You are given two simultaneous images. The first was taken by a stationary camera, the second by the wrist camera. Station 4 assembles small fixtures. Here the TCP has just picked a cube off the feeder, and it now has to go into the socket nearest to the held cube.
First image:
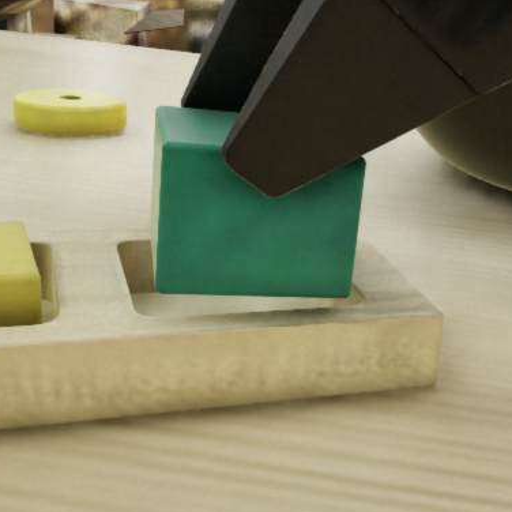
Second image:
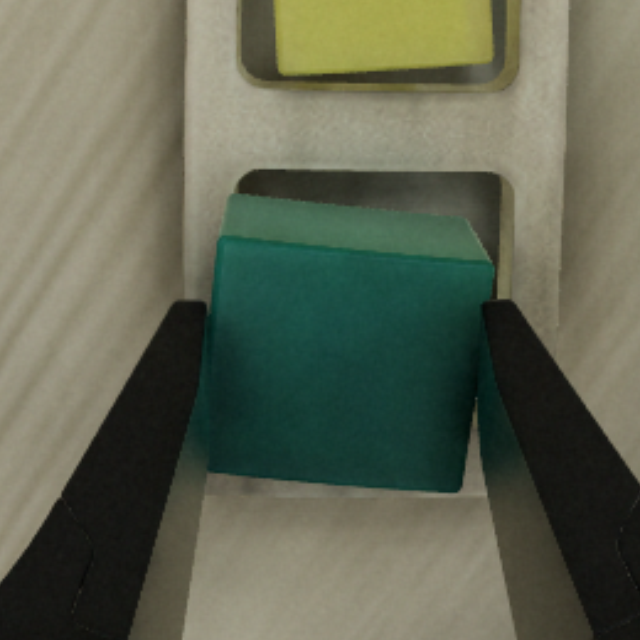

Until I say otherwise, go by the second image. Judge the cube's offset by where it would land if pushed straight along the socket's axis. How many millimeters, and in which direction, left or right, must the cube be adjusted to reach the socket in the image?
5.3 mm, right
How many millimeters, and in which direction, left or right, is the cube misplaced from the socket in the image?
5.3 mm, left
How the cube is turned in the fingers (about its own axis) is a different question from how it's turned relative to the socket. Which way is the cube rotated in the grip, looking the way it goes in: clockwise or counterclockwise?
clockwise
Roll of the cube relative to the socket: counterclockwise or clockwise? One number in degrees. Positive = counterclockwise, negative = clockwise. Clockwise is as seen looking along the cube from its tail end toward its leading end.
-5
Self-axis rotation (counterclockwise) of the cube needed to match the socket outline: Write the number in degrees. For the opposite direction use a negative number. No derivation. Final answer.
5
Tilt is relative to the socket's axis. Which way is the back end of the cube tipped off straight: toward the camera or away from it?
The back end is tipped away from the camera.
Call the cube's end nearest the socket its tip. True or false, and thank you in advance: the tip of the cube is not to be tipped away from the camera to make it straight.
False
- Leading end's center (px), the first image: (244, 265)
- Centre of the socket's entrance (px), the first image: (235, 270)
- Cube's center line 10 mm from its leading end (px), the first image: (249, 211)
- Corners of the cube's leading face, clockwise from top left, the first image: (149, 233), (314, 241), (351, 301), (154, 296)
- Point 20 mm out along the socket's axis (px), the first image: (238, 165)
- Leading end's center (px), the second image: (335, 311)
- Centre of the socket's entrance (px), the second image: (372, 303)
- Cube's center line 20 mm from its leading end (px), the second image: (341, 360)
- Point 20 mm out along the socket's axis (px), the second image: (381, 343)
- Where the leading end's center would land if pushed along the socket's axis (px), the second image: (335, 306)
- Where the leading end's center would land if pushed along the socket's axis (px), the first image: (244, 280)
